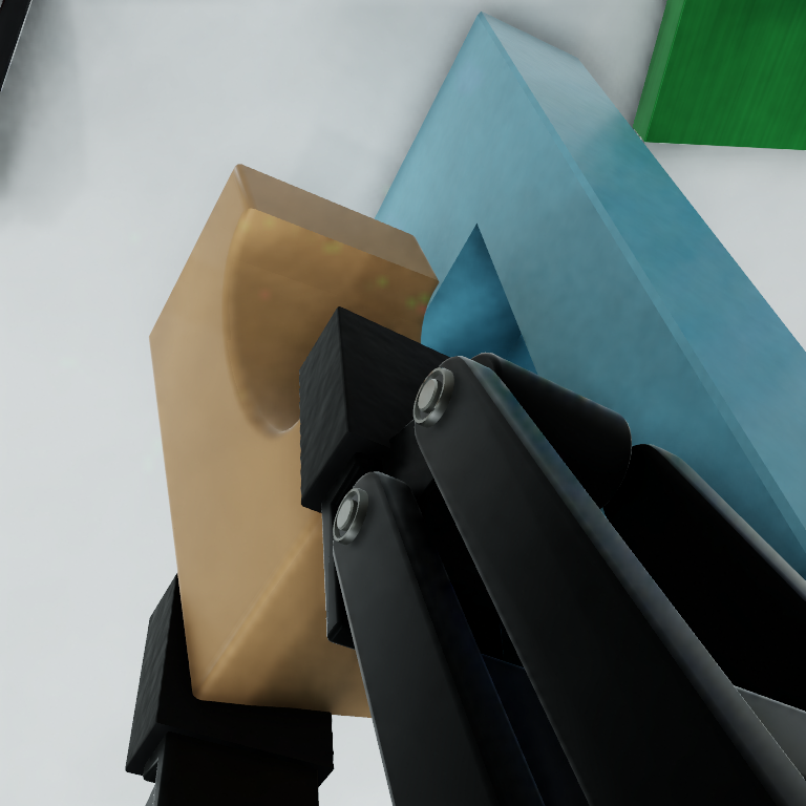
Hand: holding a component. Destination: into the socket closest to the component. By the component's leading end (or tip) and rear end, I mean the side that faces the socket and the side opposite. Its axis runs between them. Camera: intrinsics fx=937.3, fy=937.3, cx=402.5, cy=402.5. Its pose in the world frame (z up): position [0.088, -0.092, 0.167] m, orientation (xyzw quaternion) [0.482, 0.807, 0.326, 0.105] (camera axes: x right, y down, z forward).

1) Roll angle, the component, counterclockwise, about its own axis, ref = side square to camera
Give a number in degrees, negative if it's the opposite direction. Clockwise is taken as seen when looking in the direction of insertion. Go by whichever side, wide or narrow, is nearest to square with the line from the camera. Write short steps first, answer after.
Across its leading end, its midline runs from (367, 527) to (487, 363)
Square to the camera, that would run from (393, 562) to (453, 339)
So it's rolled about 35° clockwise
Final answer: -35

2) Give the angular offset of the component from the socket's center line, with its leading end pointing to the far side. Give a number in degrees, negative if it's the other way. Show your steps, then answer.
If it were straight, the component would be seen about 66° from end-on
It's seen about 57° from end-on
Its rear end leans 66 - 57 = 9° to the near side, so its leading end points to the far side
Final answer: +9

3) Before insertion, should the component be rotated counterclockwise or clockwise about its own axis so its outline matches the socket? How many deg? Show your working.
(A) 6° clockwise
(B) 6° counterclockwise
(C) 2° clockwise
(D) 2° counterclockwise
Across its leading end, its midline runs from (367, 527) to (487, 363)
Matched to the socket, that would run from (366, 523) to (489, 367)
So it's rolled about 2° counterclockwise
Final answer: C

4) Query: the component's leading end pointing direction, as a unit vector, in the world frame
[0.00, 0.99, -0.13]

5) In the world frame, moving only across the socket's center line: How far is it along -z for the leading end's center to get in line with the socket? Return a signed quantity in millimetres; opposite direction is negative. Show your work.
Move toward the bottom of the picture ≈ -4.4 mm, along [0.81, 0.07, 0.58]
Move to the far side ≈ 3.8 mm, along [0.58, 0.05, -0.81]
z: -4.4 × 0.58 + 3.8 × -0.81 = -5.6 mm
Final answer: +5.6

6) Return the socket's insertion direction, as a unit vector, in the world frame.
[-0.09, 1.00, 0.00]

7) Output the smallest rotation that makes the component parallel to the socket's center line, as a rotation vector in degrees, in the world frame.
[7, 1, 5]

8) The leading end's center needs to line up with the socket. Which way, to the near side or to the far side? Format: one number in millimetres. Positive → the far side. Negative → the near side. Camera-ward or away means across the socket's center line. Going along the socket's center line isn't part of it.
+3.8

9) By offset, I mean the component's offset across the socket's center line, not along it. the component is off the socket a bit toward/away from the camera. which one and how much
toward, 3.8 mm
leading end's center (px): (423, 450)
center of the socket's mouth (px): (467, 427)
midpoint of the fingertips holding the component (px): (313, 513)
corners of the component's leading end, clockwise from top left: (418, 237), (589, 549), (431, 722), (321, 388)
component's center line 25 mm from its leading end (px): (244, 402)
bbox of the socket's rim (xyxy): [390, 223, 595, 686]
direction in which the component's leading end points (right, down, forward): [0.82, 0.24, 0.52]
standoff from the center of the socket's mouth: 6.9 mm
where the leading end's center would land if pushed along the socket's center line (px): (471, 463)
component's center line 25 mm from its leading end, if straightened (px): (234, 399)
